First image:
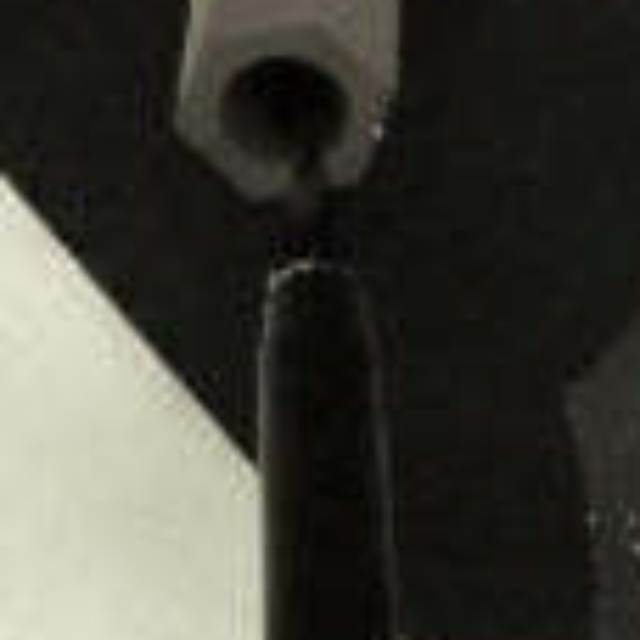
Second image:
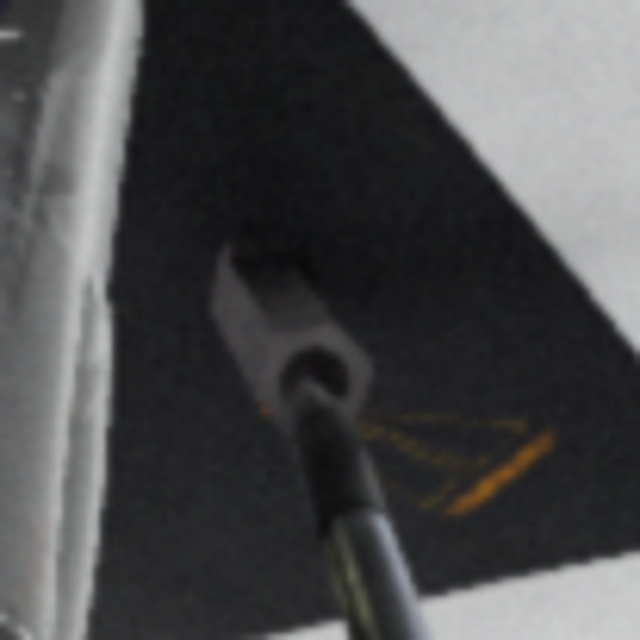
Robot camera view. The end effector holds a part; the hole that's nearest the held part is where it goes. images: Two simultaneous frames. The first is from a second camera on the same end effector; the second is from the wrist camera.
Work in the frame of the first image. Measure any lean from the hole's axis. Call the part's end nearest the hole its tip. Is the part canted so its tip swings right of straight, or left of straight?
Left

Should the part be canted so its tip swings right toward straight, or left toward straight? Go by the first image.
Right

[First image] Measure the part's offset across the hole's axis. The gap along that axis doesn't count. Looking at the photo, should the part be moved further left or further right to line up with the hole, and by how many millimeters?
Further left, 2.2 mm
